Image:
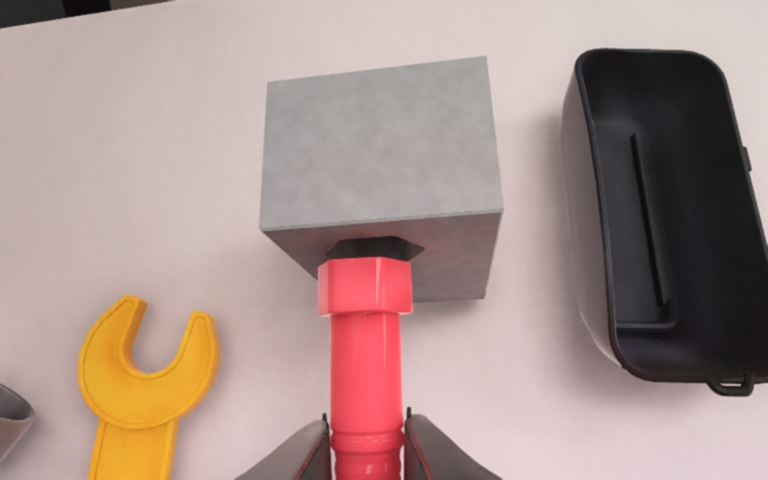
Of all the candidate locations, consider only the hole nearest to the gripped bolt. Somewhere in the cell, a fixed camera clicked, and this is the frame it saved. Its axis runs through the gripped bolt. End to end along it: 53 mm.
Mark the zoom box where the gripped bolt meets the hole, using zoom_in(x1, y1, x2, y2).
zoom_in(200, 130, 550, 480)
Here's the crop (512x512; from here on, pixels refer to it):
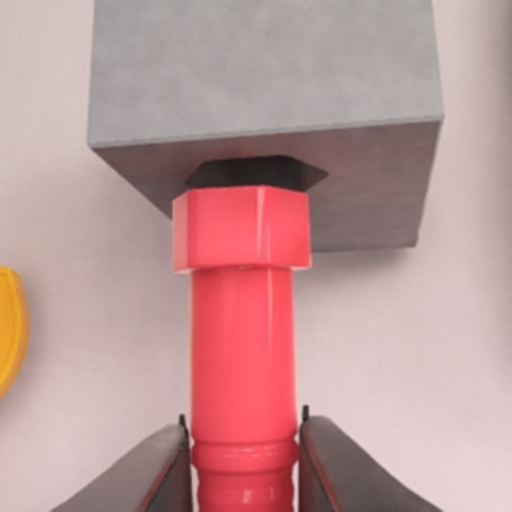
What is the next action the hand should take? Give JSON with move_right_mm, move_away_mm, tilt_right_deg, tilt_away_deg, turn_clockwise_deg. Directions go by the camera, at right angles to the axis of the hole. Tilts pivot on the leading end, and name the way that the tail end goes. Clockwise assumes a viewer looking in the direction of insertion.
{"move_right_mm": 2.6, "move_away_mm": 1.6, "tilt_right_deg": 0, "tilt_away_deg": -7, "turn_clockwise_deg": 0}
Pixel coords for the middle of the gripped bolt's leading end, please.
(239, 197)
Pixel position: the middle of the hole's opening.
(256, 178)
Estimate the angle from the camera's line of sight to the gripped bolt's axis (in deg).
80.6
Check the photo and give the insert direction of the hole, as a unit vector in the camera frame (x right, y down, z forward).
[-0.03, -0.95, 0.32]
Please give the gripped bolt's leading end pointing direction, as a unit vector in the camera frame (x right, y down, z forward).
[-0.03, -0.98, 0.21]
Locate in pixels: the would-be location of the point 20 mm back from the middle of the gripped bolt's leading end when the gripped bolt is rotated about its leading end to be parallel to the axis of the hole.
(241, 332)
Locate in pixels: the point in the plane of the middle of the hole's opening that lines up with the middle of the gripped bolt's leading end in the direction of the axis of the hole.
(239, 176)
